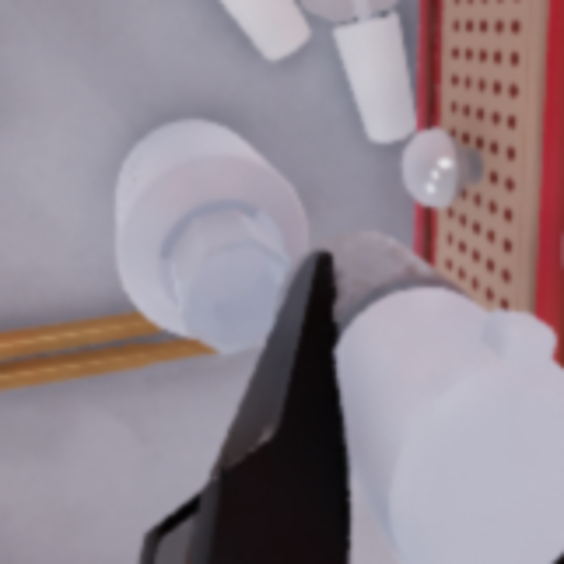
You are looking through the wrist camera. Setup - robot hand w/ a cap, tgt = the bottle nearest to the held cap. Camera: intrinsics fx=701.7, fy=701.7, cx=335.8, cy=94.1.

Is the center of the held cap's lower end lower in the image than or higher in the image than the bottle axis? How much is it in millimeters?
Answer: Higher, 1.4 mm

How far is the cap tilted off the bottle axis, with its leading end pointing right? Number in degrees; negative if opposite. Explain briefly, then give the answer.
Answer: Leading end at (351, 308)
30 mm back along its center line: (435, 405)
If it were straight, that would be at (434, 410)
The difference has a component of 0.4 px right
At about 8.11 px/mm, that's 0.4 / 8.11 = 0.0 mm
Its rear end leans asin(0.0 / 30) = 0° that way
=> 0

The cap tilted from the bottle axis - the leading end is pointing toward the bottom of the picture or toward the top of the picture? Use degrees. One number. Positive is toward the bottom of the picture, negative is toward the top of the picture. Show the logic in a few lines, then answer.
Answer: Leading end at (351, 308)
30 mm back along its center line: (435, 405)
If it were straight, that would be at (434, 410)
The difference has a component of 5.2 px toward the top of the picture
At about 8.28 px/mm, that's 5.2 / 8.28 = 0.6 mm
Its rear end leans asin(0.6 / 30) = 1° that way, so its leading end points toward the bottom of the picture
=> 1
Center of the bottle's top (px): (239, 296)
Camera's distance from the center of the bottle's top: 12.3 cm
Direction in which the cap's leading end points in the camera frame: [-0.30, -0.08, 0.95]
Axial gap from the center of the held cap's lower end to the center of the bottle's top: 13.2 mm
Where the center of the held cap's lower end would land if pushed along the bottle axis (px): (326, 278)
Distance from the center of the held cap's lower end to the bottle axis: 15.3 mm
